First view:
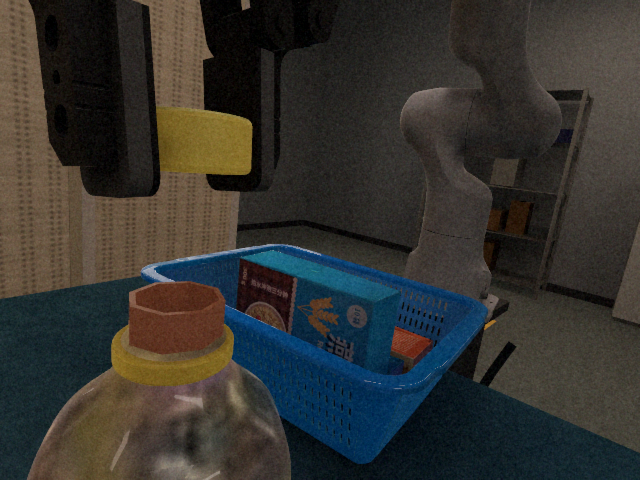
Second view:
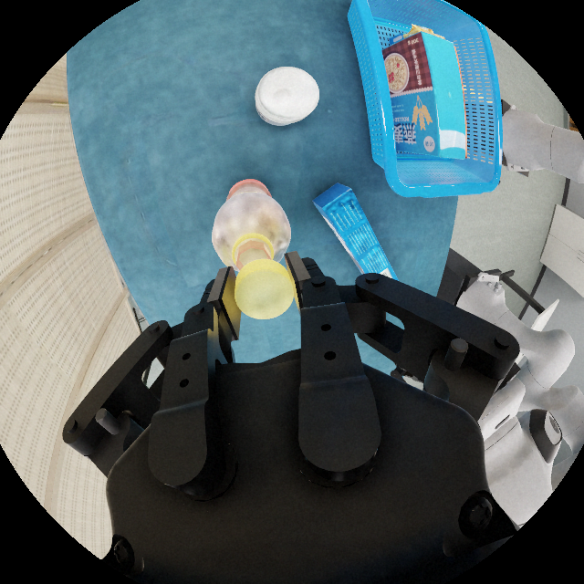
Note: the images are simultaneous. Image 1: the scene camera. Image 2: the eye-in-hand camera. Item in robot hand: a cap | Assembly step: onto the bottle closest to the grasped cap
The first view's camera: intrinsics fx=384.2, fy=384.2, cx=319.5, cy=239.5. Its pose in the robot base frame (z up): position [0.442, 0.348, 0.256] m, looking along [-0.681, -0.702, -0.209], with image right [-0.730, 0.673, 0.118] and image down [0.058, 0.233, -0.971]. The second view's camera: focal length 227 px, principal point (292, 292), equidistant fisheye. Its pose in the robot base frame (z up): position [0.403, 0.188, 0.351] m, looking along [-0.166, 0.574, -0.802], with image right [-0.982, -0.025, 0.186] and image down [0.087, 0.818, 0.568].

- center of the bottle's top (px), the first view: (177, 296)
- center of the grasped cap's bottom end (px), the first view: (192, 171)
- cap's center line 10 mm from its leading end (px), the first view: (192, 130)
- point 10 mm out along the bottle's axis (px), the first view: (179, 259)
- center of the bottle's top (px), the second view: (253, 262)
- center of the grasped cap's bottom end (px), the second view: (263, 283)
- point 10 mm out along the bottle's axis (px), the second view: (254, 269)
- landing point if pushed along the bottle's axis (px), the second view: (259, 257)
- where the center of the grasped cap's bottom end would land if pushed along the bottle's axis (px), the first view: (186, 289)

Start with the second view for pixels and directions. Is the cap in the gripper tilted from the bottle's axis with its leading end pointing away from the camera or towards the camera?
away

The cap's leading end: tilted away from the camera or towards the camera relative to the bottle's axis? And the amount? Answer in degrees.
away, 3°

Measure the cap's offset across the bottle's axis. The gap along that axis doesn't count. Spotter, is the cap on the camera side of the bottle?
Yes
